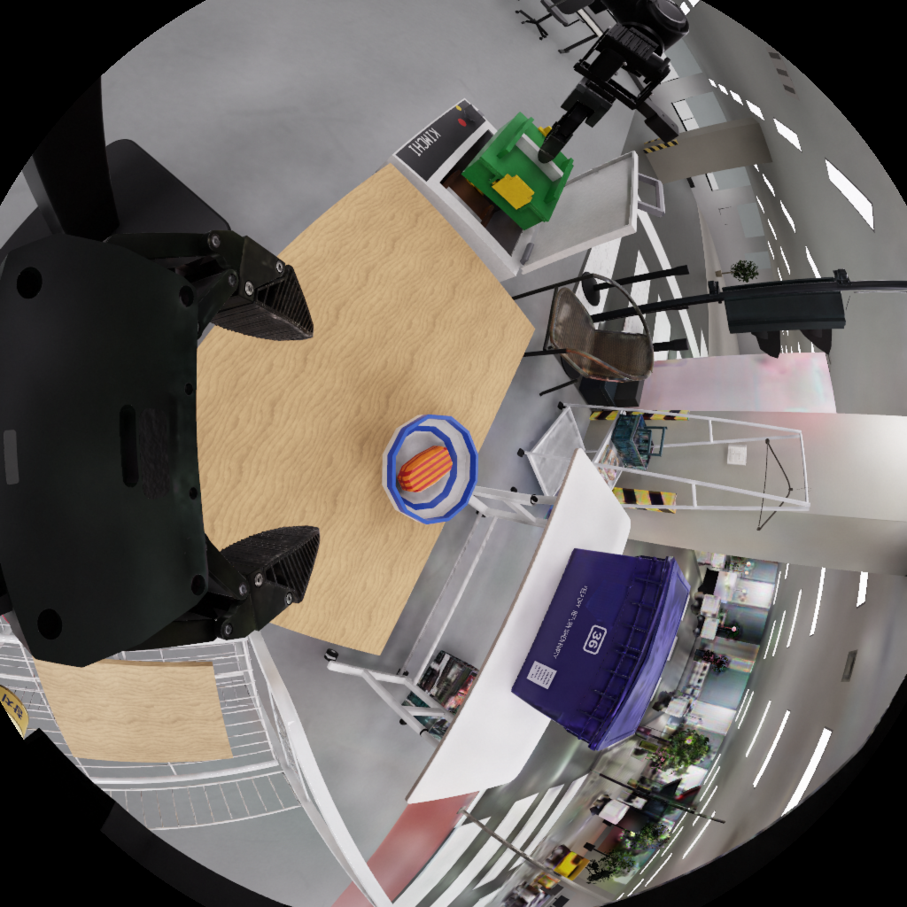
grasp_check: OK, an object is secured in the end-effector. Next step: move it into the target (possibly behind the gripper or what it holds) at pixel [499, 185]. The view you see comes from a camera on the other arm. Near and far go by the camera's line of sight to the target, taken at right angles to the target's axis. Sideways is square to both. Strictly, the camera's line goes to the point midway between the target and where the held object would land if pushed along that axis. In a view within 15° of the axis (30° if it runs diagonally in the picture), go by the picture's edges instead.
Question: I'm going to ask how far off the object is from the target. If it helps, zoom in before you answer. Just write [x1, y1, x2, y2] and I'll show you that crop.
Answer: [350, 100, 590, 340]
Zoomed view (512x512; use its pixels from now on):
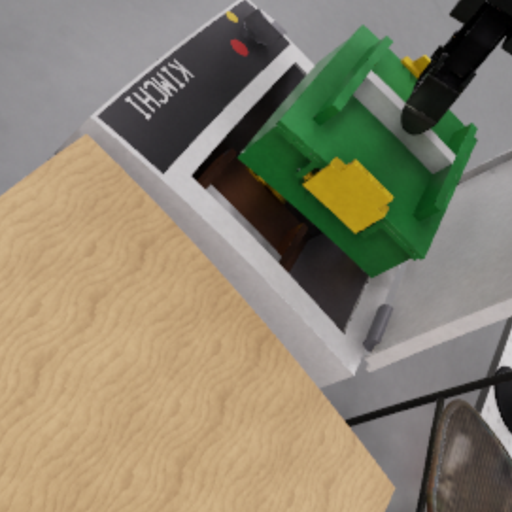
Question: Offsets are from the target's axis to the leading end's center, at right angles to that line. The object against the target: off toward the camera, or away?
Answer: away
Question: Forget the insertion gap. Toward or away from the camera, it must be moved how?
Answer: Toward the camera
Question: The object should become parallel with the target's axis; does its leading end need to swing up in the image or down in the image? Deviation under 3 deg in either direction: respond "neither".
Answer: up
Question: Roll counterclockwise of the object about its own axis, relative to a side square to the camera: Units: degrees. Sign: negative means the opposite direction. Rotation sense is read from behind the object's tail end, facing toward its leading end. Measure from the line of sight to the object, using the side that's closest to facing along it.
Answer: 13
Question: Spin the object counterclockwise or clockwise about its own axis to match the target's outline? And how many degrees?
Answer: clockwise, 1 deg
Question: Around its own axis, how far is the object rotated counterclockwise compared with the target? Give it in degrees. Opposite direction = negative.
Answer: 1
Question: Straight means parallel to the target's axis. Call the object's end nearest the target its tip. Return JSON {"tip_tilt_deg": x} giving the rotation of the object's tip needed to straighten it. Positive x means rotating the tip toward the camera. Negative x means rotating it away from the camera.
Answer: {"tip_tilt_deg": 7}
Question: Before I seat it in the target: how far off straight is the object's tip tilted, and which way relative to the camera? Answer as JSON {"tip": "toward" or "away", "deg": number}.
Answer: {"tip": "away", "deg": 7}
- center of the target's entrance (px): (319, 181)
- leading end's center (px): (344, 160)
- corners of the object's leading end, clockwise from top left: (318, 61), (427, 167), (371, 278), (236, 158)
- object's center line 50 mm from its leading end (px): (384, 134)
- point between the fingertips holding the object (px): (404, 128)
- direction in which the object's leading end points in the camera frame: [-0.54, -0.08, 0.84]
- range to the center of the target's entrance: 71.1 cm
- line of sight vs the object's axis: 56 deg
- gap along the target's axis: 21.4 mm
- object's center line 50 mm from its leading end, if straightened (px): (389, 136)
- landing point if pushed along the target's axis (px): (325, 170)
